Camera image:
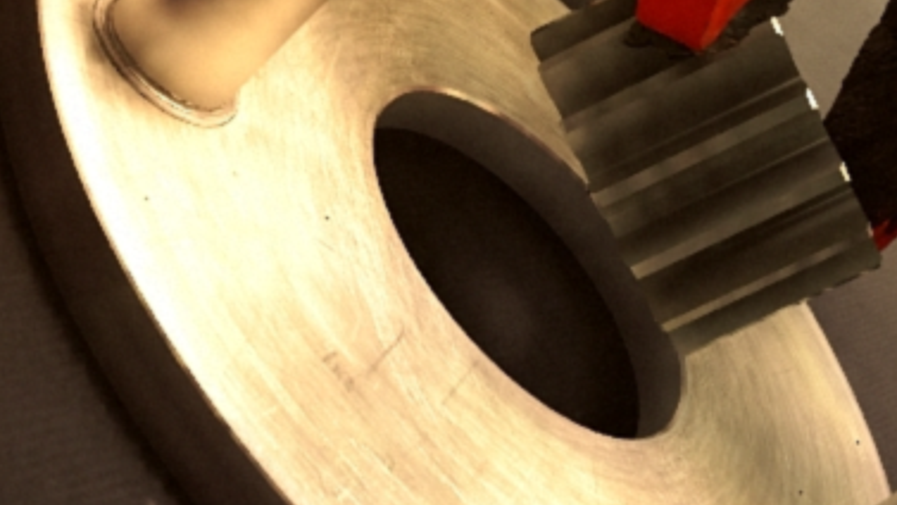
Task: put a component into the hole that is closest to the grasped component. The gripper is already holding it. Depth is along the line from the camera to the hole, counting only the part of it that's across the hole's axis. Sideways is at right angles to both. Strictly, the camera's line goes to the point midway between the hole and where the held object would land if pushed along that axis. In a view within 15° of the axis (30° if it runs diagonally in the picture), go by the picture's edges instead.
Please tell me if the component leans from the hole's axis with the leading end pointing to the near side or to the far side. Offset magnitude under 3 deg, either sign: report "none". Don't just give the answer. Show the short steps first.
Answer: If it were straight, the component would be seen about 67° from end-on
It's seen about 85° from end-on
Its tail end leans 85 - 67 = 18° to the far side, so its leading end points to the near side
Answer: Near side
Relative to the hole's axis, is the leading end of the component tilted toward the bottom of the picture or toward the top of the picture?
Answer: Up
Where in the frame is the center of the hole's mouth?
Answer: (537, 256)
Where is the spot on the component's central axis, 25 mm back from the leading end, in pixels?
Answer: (803, 101)
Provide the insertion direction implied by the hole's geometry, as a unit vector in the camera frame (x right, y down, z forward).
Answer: [-0.69, 0.57, 0.45]
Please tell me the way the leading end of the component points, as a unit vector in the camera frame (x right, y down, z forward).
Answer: [-0.90, 0.42, 0.14]
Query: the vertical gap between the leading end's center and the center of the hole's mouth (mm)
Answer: 11.6 mm
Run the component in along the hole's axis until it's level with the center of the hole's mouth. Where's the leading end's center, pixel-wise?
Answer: (540, 252)
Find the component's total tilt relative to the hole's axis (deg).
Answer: 23 deg
